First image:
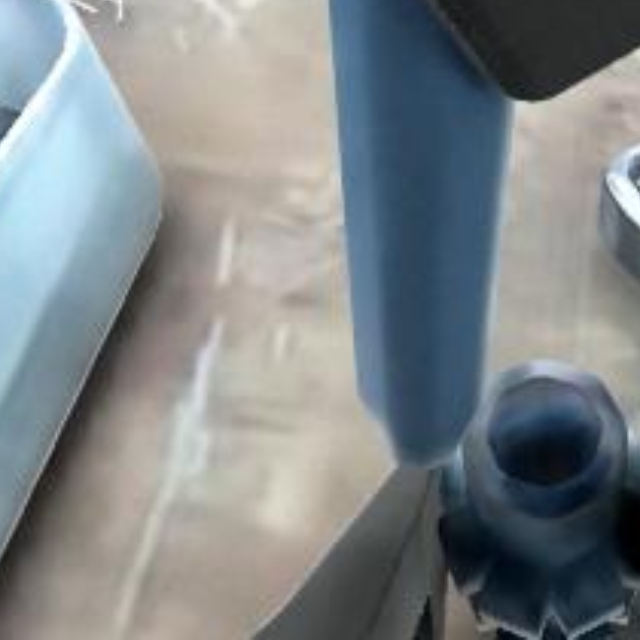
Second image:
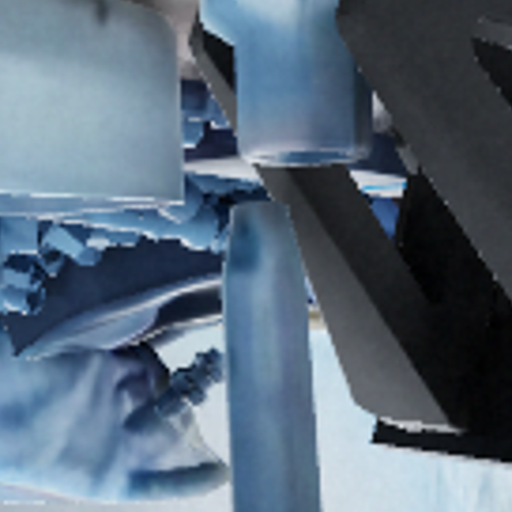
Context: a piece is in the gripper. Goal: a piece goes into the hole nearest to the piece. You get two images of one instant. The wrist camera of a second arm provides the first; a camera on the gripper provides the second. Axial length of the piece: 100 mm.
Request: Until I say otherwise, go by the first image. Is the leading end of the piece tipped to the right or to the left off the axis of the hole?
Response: Left
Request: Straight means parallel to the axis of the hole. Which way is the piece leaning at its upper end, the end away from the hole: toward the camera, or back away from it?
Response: Back away from it
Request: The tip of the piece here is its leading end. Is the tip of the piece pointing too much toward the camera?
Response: Yes
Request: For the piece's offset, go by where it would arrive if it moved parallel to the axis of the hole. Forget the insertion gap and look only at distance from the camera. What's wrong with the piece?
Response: Too close to the camera.
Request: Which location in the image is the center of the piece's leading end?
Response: (421,433)
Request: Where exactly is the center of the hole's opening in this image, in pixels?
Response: (544,430)
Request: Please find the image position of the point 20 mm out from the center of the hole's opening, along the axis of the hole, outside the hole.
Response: (539,311)
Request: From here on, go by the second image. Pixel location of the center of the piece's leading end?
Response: (259,206)
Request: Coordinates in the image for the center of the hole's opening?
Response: (306,157)
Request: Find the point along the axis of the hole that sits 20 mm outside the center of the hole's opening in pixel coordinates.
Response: (311,336)
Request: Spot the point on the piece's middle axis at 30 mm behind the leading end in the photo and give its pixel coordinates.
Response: (274,458)
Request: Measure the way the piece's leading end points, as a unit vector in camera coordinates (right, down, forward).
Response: [-0.06, -0.99, 0.16]
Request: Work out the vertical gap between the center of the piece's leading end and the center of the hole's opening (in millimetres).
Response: 4.7 mm
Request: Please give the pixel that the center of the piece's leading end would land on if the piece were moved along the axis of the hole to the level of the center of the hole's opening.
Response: (257,167)
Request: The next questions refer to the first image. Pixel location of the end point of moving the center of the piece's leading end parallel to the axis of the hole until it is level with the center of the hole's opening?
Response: (427,457)
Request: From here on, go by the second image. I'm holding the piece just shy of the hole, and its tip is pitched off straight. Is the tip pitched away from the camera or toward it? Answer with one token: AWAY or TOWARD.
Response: AWAY
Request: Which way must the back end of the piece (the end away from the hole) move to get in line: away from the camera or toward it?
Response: Away from the camera
